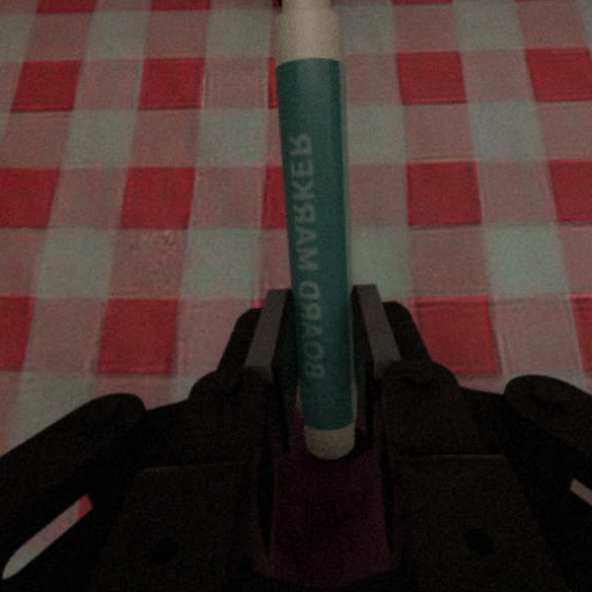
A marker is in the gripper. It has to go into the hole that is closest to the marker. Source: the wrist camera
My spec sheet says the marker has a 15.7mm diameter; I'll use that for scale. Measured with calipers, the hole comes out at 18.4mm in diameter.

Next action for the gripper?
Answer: Move the marker 3 mm right and 5 mm farther from the camera. Then slide it straight in.

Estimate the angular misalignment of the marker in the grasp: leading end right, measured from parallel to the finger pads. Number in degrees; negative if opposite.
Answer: 0
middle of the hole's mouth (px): (339, 441)
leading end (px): (330, 445)
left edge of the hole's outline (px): (308, 443)
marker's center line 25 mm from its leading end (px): (326, 364)
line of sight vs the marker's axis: 56°
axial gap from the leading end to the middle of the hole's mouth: 2 mm
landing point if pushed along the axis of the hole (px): (330, 451)
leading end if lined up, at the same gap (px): (339, 435)
